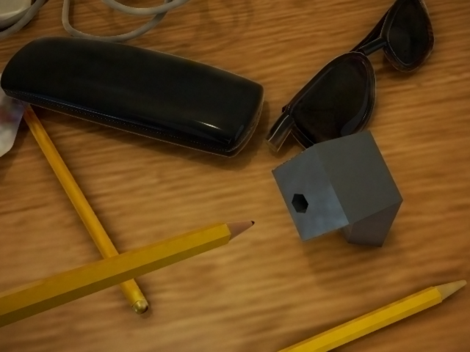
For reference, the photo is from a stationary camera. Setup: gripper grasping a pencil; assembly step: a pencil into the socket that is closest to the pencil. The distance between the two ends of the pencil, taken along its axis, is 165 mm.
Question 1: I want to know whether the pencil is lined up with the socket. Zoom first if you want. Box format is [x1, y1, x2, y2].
[170, 110, 350, 290]
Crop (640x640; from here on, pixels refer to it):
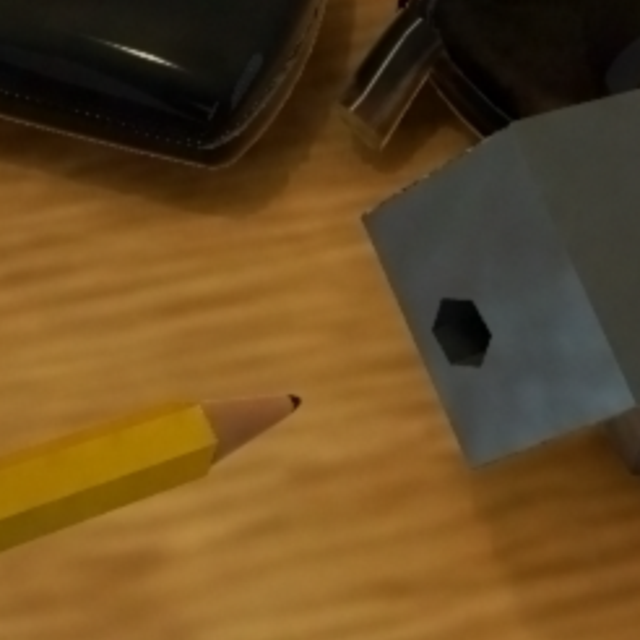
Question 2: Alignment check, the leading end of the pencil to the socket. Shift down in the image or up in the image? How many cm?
up, 0.1 cm
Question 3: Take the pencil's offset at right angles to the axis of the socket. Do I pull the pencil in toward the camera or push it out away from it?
Push it out away from the camera, 1 mm.
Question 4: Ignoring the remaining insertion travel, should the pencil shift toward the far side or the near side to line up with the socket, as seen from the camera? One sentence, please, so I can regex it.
It should shift toward the far side.
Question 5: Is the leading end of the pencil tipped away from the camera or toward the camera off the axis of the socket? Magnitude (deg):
away, 3 degrees
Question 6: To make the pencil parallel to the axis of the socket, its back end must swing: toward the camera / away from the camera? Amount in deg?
away, 3 degrees
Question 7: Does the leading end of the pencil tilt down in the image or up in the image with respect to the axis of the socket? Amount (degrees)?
down, 1 degree
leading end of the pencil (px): (298, 400)
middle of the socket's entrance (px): (461, 332)
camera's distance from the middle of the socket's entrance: 17.9 cm
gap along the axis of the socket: 2.6 cm
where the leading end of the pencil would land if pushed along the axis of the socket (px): (471, 334)
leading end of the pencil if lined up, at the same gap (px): (288, 397)
